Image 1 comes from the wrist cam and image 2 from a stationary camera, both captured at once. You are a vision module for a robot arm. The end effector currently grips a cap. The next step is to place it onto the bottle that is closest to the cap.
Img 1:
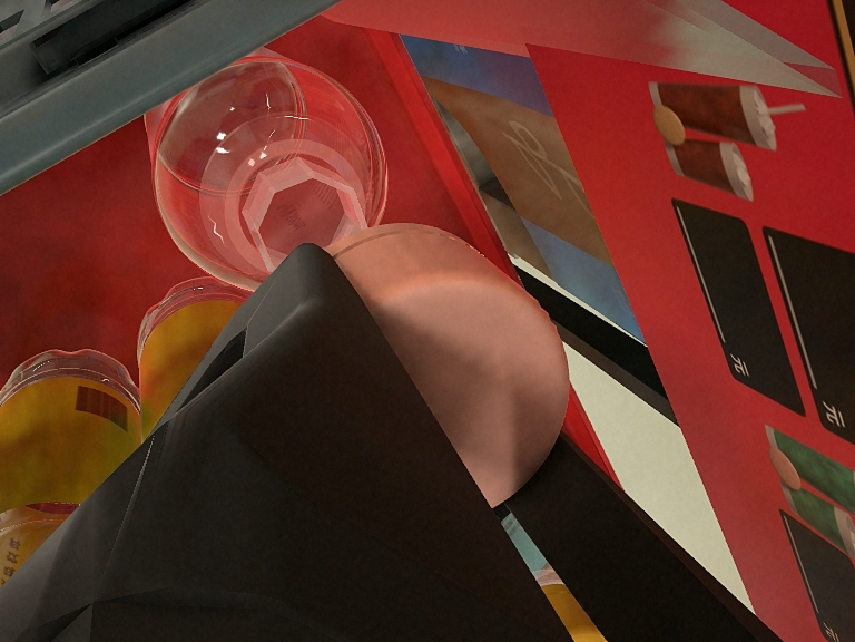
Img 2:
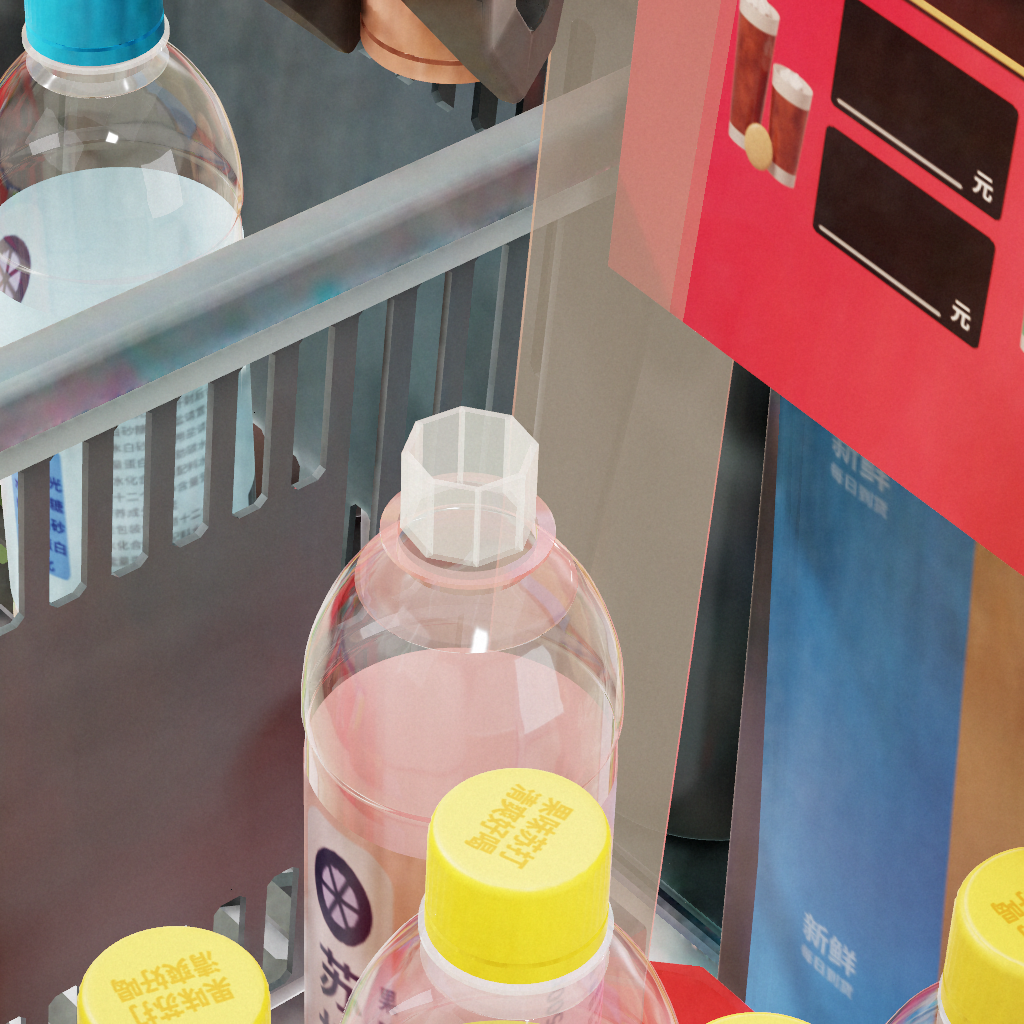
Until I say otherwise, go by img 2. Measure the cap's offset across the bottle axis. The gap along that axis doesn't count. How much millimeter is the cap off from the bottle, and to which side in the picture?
5.3 mm to the left
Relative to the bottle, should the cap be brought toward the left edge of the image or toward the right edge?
It should be brought toward the right edge.
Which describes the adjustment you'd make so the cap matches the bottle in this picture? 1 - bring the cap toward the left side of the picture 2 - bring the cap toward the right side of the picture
2
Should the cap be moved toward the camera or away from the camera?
toward the camera
